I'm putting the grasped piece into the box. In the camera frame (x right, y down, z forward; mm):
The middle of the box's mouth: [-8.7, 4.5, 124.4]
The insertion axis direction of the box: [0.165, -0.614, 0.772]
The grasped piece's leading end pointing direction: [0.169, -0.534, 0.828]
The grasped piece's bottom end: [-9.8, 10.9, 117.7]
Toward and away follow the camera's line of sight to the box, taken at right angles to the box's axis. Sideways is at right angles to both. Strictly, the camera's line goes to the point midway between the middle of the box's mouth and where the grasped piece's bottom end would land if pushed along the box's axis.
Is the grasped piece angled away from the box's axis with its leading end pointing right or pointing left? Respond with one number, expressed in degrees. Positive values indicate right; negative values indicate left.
+1.8

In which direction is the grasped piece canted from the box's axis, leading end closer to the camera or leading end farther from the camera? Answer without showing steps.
Farther

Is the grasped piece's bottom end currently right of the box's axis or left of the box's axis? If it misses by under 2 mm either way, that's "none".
none

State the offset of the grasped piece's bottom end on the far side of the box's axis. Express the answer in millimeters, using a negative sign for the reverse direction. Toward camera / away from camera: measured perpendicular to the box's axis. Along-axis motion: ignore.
+0.7
